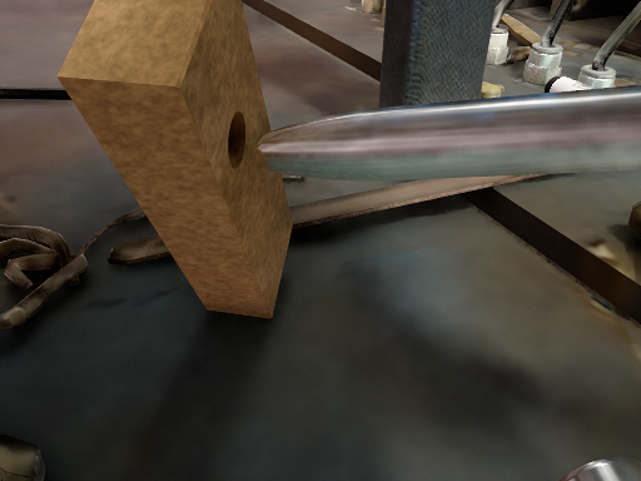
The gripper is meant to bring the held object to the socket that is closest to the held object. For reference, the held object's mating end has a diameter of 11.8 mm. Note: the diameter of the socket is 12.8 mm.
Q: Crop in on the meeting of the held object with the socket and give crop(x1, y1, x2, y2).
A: crop(200, 30, 480, 310)
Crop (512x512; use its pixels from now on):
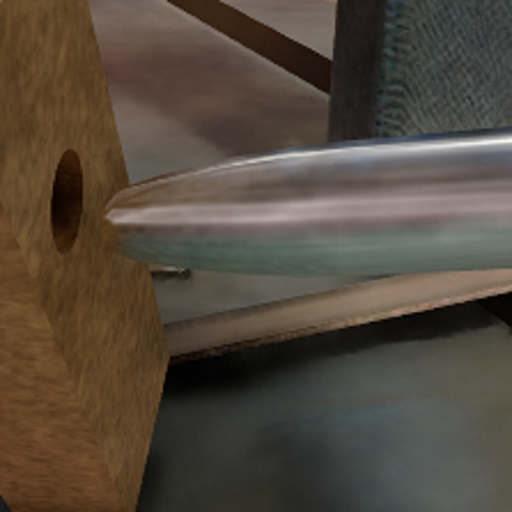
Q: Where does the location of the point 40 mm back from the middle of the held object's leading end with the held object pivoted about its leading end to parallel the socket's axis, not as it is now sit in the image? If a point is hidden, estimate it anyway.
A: [450, 258]
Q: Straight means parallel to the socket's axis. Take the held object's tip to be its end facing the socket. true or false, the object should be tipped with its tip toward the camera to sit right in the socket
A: true
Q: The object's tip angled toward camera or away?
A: away
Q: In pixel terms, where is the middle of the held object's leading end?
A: [108, 224]
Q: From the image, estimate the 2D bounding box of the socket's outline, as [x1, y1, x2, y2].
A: [50, 148, 83, 254]
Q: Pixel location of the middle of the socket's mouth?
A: [67, 202]
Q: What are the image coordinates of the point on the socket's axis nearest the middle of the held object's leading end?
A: [117, 206]
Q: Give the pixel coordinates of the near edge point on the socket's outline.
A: [51, 200]
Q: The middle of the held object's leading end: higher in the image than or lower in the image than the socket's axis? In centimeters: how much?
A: lower, 0.2 cm
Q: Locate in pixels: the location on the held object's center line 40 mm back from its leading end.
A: [448, 205]
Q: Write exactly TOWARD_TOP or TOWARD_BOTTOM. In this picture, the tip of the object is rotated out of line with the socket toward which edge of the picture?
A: TOWARD_BOTTOM
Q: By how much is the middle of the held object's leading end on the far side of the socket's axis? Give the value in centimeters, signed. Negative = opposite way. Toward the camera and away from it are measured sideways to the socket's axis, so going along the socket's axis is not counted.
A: -0.3
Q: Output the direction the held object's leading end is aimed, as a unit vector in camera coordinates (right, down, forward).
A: [-0.93, 0.00, 0.37]
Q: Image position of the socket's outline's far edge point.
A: [82, 203]
